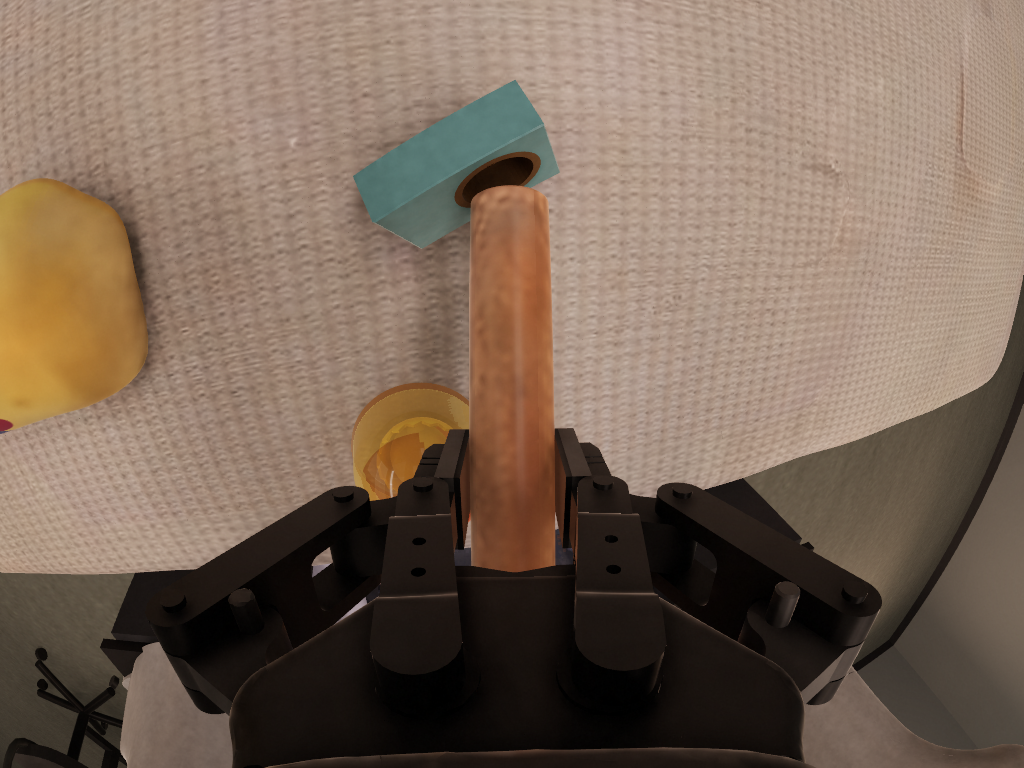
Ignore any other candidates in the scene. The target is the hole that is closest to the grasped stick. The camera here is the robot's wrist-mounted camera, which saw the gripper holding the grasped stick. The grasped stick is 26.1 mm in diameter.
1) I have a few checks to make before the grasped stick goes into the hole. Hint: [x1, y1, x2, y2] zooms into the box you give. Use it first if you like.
[350, 140, 760, 550]
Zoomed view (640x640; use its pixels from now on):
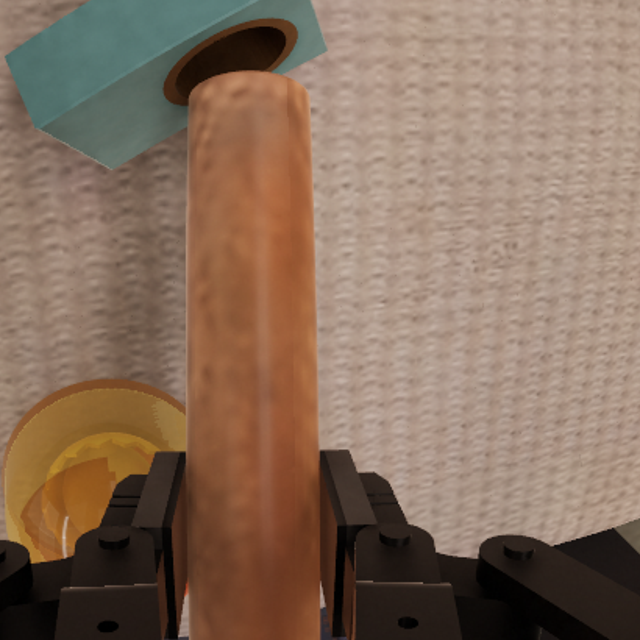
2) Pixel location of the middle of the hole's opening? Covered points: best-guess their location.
(231, 63)
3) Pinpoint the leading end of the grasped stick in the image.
(249, 97)
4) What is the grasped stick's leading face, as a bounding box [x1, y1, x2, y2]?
[188, 68, 309, 122]
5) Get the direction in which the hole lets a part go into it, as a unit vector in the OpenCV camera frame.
[-0.43, -0.90, 0.06]
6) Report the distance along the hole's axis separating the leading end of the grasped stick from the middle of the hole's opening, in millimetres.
9.1 mm
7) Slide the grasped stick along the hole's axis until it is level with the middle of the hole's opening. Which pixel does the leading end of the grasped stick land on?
(231, 64)
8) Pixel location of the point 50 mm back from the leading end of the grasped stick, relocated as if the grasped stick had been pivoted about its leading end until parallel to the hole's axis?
(355, 301)
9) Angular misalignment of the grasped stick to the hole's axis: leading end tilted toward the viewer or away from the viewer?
away
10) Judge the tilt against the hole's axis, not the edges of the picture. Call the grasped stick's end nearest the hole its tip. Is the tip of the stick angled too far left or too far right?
Too far right
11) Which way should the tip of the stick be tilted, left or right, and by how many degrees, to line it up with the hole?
Left, 24.3 degrees
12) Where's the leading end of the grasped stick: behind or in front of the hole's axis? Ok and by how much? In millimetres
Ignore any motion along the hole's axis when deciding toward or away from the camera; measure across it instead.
behind, 0.4 mm
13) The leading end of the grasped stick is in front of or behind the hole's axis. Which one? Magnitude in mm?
behind, 0.4 mm
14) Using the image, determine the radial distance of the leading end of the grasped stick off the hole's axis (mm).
0.4 mm
